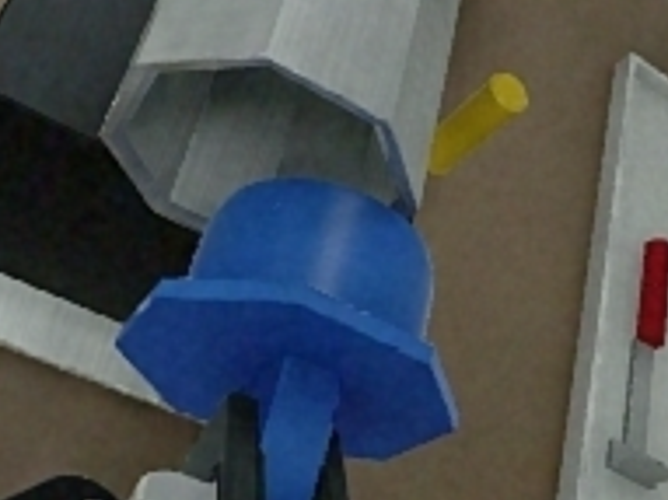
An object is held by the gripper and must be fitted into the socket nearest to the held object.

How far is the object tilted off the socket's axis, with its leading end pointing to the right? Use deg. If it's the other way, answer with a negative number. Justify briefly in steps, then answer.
Leading end at (322, 248)
30 mm back along its center line: (287, 375)
If it were straight, that would be at (289, 376)
The difference has a component of 2.5 px to the left
At about 5.2 px/mm, that's 2.5 / 5.2 = 0.5 mm
Its rear end leans asin(0.5 / 30) = 1° that way, so its leading end points to the right
=> 1

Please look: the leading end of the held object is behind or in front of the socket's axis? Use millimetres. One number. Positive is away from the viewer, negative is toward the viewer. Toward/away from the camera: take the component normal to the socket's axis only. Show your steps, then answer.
Leading end at (322, 248), socket at (258, 173)
Gap along the axis ≈ 1.2 mm
Pushed straight in, it lands at (323, 244)
Its miss has a component of 49.9 px away from the viewer
Scale that way ≈ 2.83 px/mm
Offset = 49.9 / 2.83 = 17.6 mm
=> 17.6

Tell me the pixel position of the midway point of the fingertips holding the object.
(259, 449)

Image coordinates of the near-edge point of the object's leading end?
(345, 184)

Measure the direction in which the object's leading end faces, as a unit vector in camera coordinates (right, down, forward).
[0.22, -0.84, 0.50]

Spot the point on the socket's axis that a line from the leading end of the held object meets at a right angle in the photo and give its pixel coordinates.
(256, 178)
